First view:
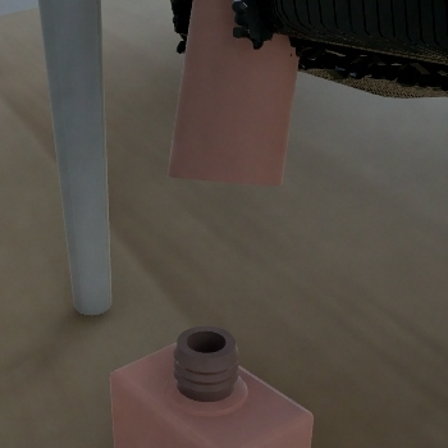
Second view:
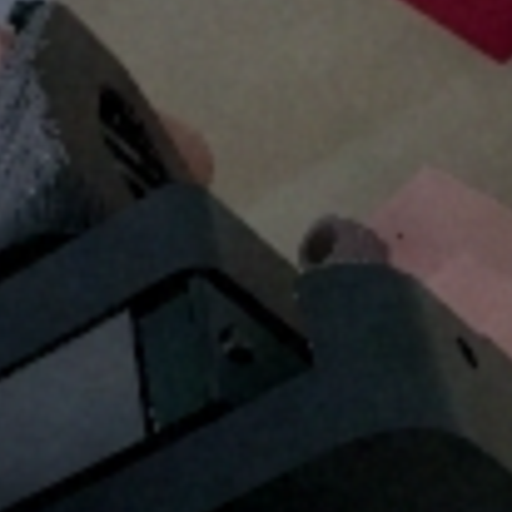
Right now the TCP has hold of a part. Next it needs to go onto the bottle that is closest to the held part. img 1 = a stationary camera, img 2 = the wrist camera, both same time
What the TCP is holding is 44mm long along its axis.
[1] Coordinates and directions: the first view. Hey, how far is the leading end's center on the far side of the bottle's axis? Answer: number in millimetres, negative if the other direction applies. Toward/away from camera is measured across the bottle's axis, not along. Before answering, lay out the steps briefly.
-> The first view: leading end at (223, 181), bottle at (206, 341)
The second view: leading end at (159, 177), bottle at (320, 244)
Let g be the gap along the axis, d the offset away from the first view's camera, and s the offset to the right in the first view
s ≈ 2.3 mm
In the first view it looks 25.3 mm out along the axis: 0.81 g + 0.58 d - 0.01 s = 25.3
In the second view it looks 23.9 mm out along the axis: 0.81 g - 0.57 d - 0.15 s = 23.9
Solving: g = 30.6 mm, d = 0.9 mm
Answer: +0.9
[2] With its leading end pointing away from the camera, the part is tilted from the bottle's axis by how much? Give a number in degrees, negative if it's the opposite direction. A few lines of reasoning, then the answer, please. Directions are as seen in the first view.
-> If it were straight, the part would be seen about 66° from end-on
It's seen about 89° from end-on
Its rear end leans 89 - 66 = 23° farther from the camera, so its leading end points closer to the camera
Answer: -23
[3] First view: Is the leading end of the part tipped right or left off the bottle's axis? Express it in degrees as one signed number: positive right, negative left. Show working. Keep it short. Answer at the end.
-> Leading end at (223, 181)
20 mm back along its center line: (241, 48)
If it were straight, that would be at (226, 53)
The difference has a component of 16.5 px right
At about 7.18 px/mm, that's 16.5 / 7.18 = 2.3 mm
Its rear end leans asin(2.3 / 20) = 7° that way, so its leading end points left
Answer: -7
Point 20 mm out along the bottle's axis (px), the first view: (207, 242)
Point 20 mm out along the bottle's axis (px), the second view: (219, 193)
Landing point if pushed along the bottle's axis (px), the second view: (319, 258)
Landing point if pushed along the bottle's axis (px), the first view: (219, 339)
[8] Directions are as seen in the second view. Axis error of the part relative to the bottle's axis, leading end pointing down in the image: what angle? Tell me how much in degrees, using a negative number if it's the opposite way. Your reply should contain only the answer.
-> -1
